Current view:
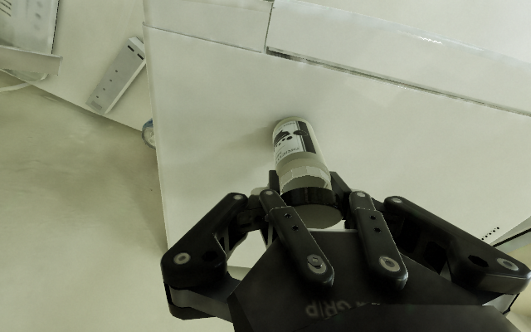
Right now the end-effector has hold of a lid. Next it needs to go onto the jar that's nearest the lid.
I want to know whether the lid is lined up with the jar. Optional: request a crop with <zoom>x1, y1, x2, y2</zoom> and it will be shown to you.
<zoom>260, 150, 370, 260</zoom>
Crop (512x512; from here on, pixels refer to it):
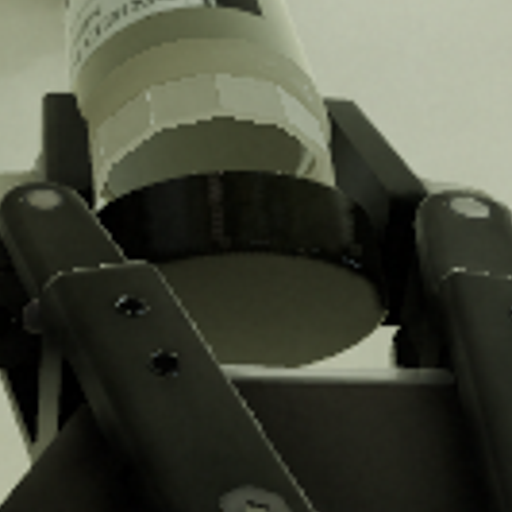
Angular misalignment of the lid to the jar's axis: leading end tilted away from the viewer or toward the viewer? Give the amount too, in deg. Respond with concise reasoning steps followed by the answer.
If it were straight, the lid would be seen about 48° from end-on
It's seen about 63° from end-on
Its tail end leans 63 - 48 = 15° away from the viewer, so its leading end points toward the viewer
=> 15 degrees toward
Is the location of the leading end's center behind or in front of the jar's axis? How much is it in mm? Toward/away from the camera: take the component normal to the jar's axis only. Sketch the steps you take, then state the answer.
Leading end at (220, 248), jar at (211, 206)
Gap along the axis ≈ 6.2 mm
Pushed straight on, it lands at (213, 218)
Its miss has a component of 12.3 px away from the viewer
Scale that way ≈ 4.54 px/mm
Offset = 12.3 / 4.54 = 2.7 mm
=> 2.7 mm behind
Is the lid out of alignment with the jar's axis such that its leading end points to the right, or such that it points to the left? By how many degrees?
5 degrees right
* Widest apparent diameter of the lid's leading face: 300 px
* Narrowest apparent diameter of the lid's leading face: 140 px
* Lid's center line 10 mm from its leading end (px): (227, 311)
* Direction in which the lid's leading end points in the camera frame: [0.02, -0.79, 0.61]
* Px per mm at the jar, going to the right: 6.5
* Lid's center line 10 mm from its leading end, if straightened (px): (231, 301)
